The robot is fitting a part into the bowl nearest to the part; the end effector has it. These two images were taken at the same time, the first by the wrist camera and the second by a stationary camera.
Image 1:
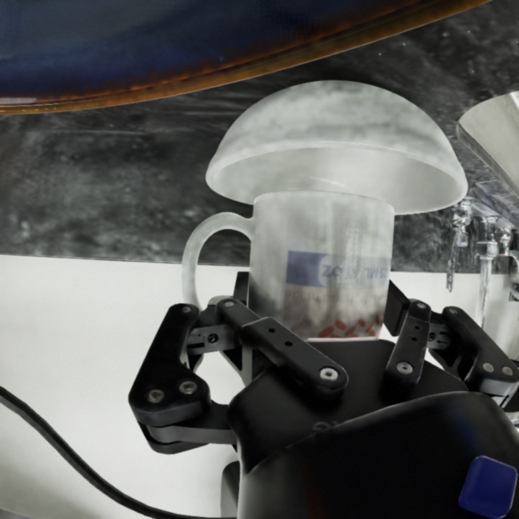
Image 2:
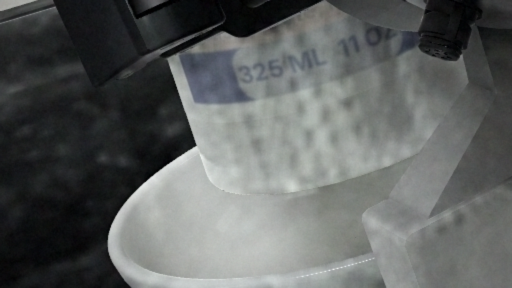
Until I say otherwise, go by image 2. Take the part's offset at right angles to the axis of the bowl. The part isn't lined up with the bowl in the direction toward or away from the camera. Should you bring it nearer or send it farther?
Nearer

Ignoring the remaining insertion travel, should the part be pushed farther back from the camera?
No.

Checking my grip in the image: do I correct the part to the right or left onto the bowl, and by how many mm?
Left, 1.7 mm

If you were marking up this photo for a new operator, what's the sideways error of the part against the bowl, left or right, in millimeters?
Right, 1.7 mm

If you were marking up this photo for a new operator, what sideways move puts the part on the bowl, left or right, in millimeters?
Left, 1.7 mm

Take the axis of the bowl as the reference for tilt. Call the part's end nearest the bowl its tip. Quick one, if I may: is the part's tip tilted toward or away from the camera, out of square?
Toward

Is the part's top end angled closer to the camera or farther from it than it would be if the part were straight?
It's angled farther from the camera.

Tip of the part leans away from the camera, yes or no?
No
